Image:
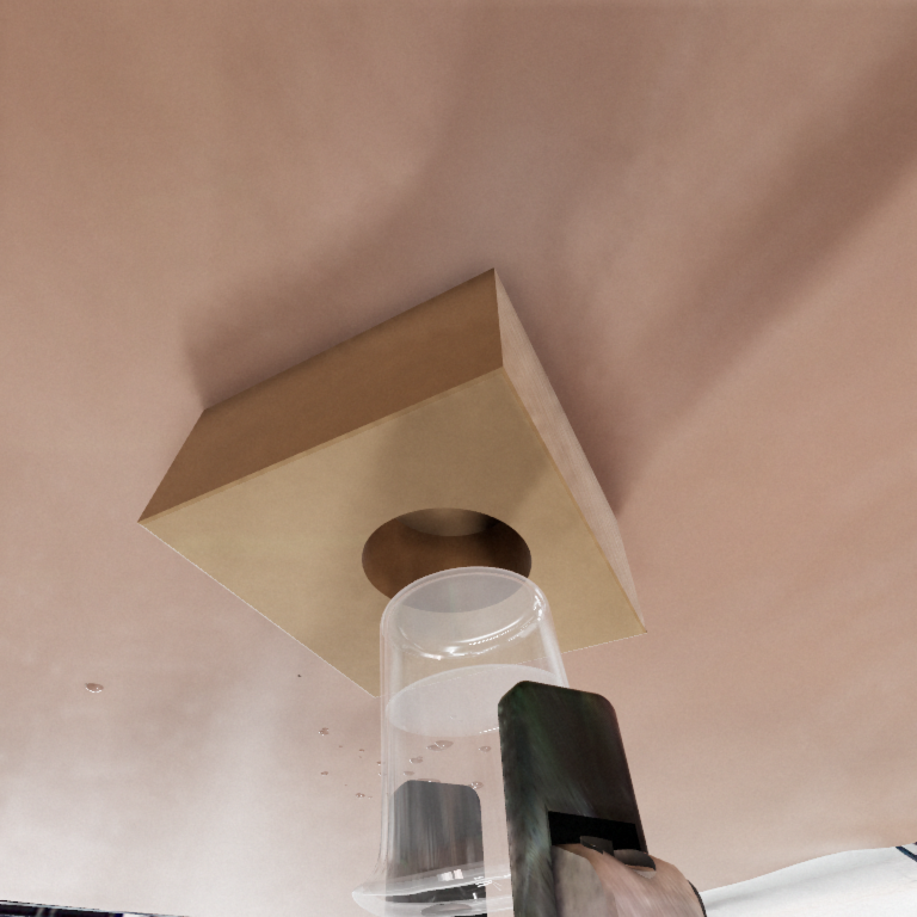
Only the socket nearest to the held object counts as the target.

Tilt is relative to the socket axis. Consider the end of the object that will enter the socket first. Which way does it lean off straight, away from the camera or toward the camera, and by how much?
Toward the camera, 3°

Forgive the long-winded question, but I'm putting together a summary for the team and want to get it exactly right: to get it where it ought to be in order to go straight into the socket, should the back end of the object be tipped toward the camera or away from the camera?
Toward

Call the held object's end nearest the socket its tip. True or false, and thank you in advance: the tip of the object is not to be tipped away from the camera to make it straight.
False

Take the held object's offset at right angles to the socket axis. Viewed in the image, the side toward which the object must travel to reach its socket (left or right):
Left

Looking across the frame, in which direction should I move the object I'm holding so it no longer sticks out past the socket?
To the left.

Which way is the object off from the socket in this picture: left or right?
right

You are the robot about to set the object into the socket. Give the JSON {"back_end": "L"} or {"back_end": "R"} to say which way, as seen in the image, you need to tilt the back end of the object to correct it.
{"back_end": "L"}

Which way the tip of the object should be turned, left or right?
It should be turned to the right.

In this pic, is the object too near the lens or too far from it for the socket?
Too near

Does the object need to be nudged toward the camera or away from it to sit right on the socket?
Away from it

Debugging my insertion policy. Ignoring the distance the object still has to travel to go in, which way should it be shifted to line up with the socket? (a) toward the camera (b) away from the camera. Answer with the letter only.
b
